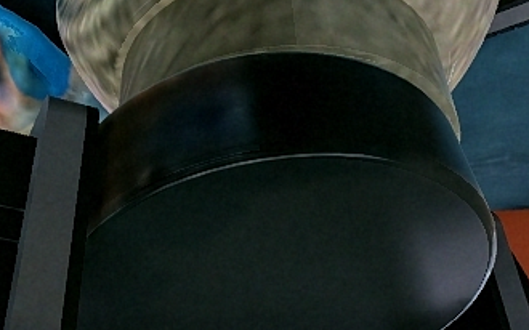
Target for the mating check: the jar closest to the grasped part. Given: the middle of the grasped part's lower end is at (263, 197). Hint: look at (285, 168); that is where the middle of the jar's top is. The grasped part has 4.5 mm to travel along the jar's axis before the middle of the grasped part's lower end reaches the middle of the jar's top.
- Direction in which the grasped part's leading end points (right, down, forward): [-0.08, -0.69, 0.72]

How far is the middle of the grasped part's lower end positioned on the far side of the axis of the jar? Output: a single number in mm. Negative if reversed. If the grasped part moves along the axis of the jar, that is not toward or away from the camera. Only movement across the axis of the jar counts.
0.7

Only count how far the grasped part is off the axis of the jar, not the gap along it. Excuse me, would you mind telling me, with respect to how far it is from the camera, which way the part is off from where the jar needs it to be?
Too far from the camera

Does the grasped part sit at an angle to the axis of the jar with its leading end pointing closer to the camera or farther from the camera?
Farther

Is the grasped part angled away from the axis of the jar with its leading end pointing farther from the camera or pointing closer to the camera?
Farther
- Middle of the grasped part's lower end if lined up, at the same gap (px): (287, 193)
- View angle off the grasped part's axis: 52°
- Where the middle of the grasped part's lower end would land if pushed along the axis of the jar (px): (261, 173)
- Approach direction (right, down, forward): [-0.01, -0.77, 0.64]

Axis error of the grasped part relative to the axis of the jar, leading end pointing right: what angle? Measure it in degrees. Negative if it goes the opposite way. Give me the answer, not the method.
-5

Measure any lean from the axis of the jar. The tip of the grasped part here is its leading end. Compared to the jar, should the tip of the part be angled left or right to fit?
Right.

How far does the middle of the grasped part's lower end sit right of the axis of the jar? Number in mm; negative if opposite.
-3.9

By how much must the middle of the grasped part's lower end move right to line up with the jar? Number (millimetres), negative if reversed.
3.9
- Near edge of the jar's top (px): (279, 50)
